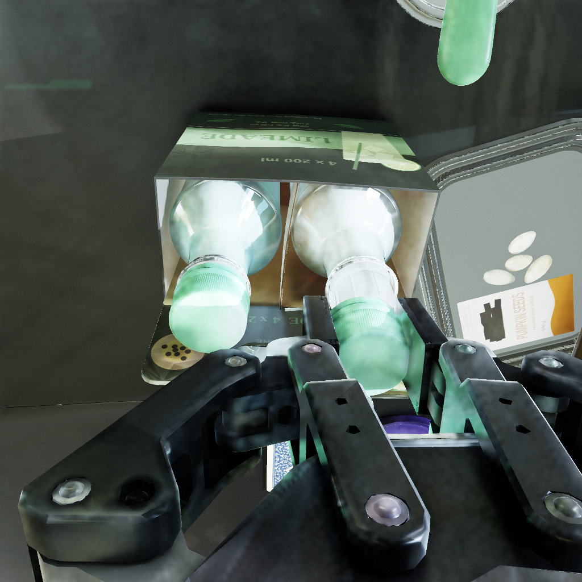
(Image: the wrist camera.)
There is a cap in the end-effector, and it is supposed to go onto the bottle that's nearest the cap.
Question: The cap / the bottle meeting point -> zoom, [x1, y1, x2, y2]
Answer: [260, 250, 420, 410]
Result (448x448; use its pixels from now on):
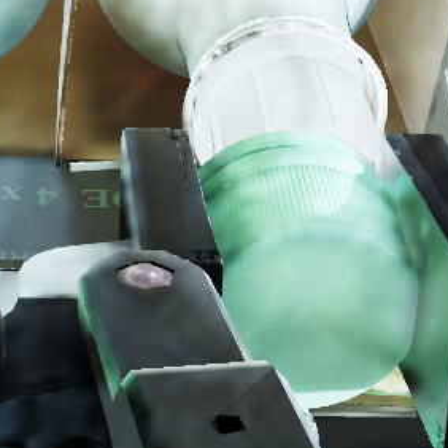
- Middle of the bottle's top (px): (305, 195)
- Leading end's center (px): (280, 221)
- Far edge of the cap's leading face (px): (301, 303)
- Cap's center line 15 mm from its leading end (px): (301, 300)
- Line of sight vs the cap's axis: 36°
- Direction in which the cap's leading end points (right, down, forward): [-0.03, -0.50, 0.86]
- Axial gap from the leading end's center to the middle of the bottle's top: 3.2 mm
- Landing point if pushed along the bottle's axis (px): (277, 204)
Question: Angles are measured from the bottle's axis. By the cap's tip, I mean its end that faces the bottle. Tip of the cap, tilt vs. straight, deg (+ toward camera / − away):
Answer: -2°
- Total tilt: 2°
